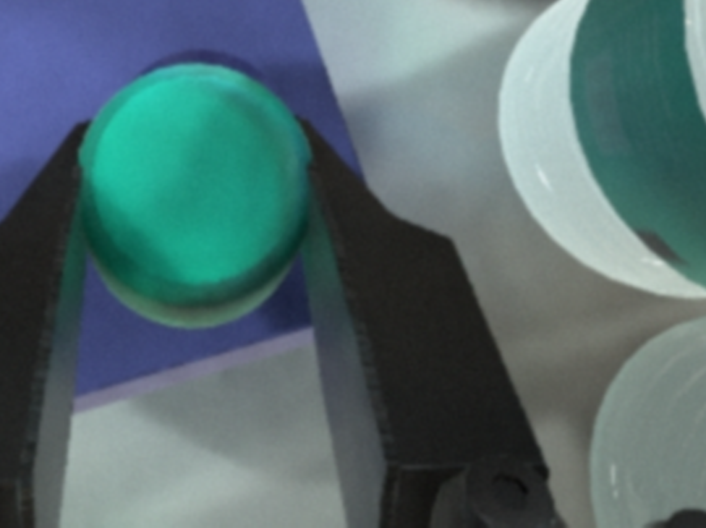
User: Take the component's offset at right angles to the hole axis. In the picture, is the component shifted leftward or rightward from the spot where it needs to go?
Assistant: It's shifted leftward.
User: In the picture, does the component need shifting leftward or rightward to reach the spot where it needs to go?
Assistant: It needs shifting rightward.
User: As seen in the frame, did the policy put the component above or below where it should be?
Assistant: Below
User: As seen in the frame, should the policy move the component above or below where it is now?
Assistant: Above
